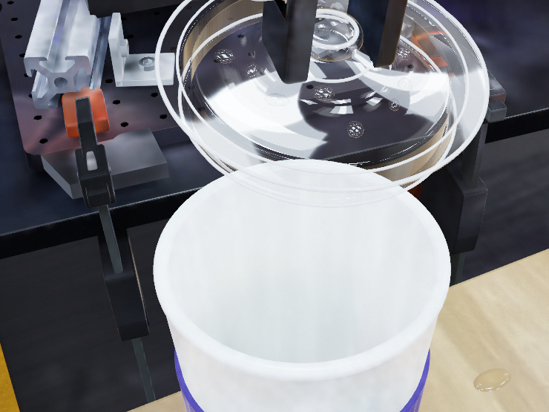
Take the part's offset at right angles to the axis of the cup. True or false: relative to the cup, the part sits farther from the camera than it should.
True
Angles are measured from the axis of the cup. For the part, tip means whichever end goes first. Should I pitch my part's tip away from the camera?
No.
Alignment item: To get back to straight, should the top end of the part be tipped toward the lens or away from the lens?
The top end should be tipped 8° away from the lens.
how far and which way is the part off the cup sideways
5 mm right
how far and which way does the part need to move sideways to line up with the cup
5 mm left
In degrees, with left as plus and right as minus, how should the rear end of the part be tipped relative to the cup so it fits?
+5°
